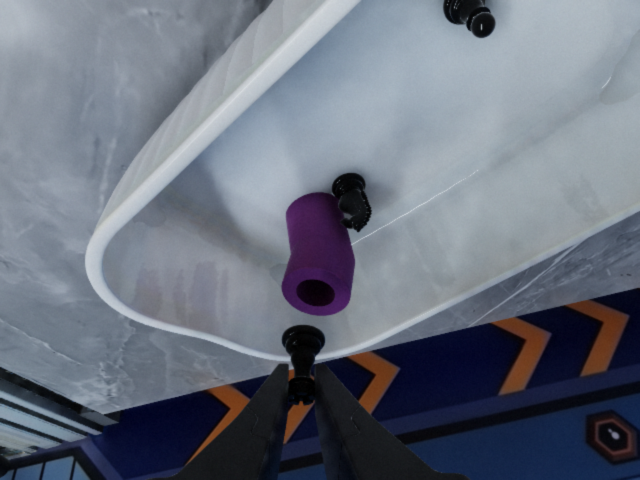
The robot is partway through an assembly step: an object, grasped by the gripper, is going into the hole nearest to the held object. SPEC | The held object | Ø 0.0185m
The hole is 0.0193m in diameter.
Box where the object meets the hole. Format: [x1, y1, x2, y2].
[150, 190, 400, 440]
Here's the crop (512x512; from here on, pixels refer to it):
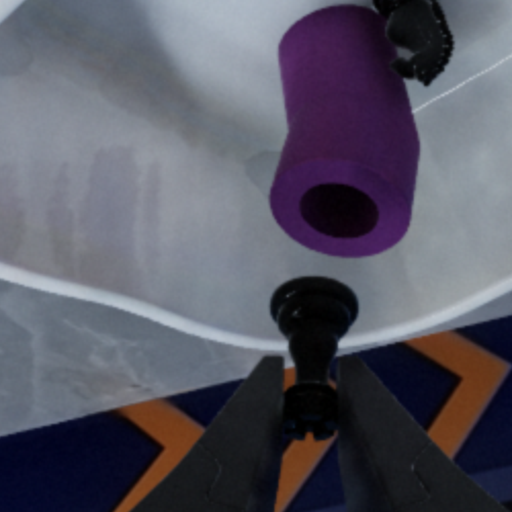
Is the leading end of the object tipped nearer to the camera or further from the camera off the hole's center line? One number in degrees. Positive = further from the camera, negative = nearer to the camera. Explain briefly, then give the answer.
Leading end at (314, 299)
20 mm back along its center line: (311, 387)
If it were straight, that would be at (295, 384)
The difference has a component of 0.7 px further from the camera
At about 2.79 px/mm, that's 0.7 / 2.79 = 0.3 mm
Its tail end leans asin(0.3 / 20) = 1° that way, so its leading end points nearer to the camera
Answer: -1
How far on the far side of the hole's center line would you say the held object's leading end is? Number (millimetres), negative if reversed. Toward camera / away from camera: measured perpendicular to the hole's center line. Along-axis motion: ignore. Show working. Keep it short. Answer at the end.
Leading end at (314, 299), hole at (338, 211)
Gap along the axis ≈ 31.5 mm
Pushed straight in, it lands at (338, 191)
Its miss has a component of 19.9 px nearer to the camera
Scale that way ≈ 2.85 px/mm
Offset = 19.9 / 2.85 = 7.0 mm
Answer: -7.0
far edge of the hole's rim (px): (333, 237)
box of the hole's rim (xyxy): [299, 183, 378, 238]
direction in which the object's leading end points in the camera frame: [0.00, -0.68, 0.73]
